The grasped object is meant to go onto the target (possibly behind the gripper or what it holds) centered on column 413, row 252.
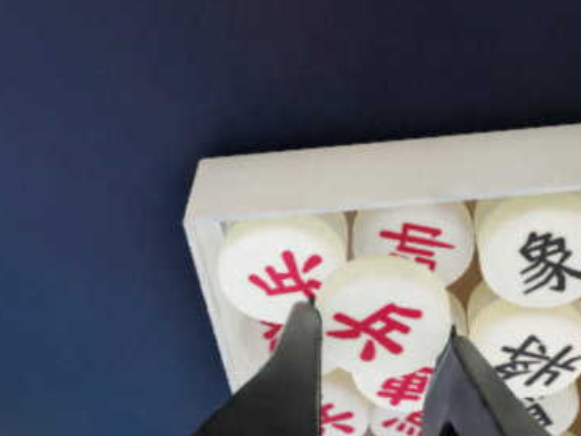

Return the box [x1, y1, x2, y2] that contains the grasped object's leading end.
[315, 250, 447, 349]

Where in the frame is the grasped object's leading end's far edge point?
[383, 349]

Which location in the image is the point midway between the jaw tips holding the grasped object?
[373, 341]

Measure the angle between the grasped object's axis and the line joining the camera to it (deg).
42.0°

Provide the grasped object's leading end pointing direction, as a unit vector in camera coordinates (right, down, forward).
[-0.01, -0.58, 0.81]

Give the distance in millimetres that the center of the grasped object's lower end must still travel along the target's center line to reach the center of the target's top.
18.4 mm

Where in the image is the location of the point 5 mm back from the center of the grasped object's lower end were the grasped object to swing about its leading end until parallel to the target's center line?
[382, 319]

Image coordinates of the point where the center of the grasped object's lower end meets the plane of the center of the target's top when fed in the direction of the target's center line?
[382, 244]

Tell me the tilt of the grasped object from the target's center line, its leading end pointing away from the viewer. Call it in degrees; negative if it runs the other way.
0.0

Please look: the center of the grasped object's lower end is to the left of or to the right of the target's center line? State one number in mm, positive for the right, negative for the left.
-6.7

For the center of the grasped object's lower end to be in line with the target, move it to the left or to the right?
right

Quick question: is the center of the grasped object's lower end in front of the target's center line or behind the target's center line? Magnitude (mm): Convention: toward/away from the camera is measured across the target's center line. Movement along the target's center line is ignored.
in front, 2.5 mm

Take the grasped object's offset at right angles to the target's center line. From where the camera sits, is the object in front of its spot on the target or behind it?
in front

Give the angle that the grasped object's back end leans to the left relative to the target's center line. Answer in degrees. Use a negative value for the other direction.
-0.7
